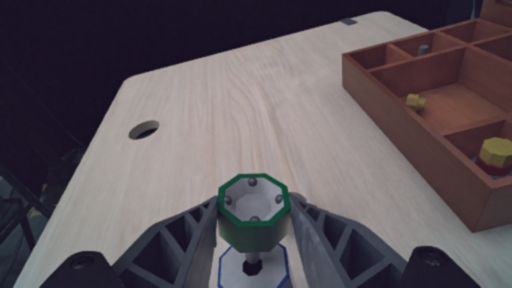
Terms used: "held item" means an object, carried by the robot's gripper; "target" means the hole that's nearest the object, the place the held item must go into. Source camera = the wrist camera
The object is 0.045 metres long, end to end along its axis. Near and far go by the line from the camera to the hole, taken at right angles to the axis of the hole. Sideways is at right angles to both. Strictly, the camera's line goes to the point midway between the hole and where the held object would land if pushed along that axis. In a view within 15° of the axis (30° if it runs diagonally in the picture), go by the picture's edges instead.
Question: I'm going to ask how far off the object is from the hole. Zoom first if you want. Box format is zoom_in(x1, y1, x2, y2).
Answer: zoom_in(210, 188, 310, 288)
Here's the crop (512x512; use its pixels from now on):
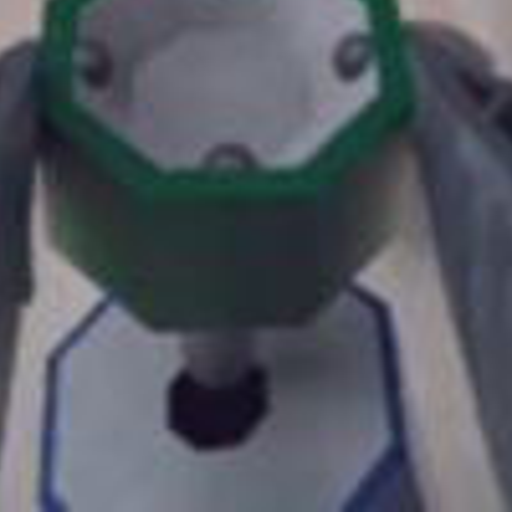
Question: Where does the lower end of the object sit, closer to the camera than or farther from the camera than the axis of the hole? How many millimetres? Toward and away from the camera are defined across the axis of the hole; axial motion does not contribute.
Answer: 2.6 mm farther
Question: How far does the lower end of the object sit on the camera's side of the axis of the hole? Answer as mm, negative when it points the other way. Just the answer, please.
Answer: -2.6
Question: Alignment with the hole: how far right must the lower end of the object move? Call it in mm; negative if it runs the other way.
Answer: -1.2
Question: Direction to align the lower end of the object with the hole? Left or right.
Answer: Left
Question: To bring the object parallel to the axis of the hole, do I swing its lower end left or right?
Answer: Right
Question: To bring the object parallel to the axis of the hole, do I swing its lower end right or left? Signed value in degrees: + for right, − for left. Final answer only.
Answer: 13
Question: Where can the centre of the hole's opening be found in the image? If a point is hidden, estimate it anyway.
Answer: x=218, y=398
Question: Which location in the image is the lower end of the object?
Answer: x=217, y=364
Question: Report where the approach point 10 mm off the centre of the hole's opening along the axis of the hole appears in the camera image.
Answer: x=195, y=345
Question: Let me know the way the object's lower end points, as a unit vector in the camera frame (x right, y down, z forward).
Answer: [-0.02, 0.81, 0.58]
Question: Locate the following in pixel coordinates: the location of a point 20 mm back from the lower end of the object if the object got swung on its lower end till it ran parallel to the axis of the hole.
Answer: x=170, y=251
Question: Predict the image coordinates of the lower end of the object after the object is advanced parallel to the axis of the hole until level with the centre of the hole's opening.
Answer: x=219, y=371
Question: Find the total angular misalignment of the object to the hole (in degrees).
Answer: 13
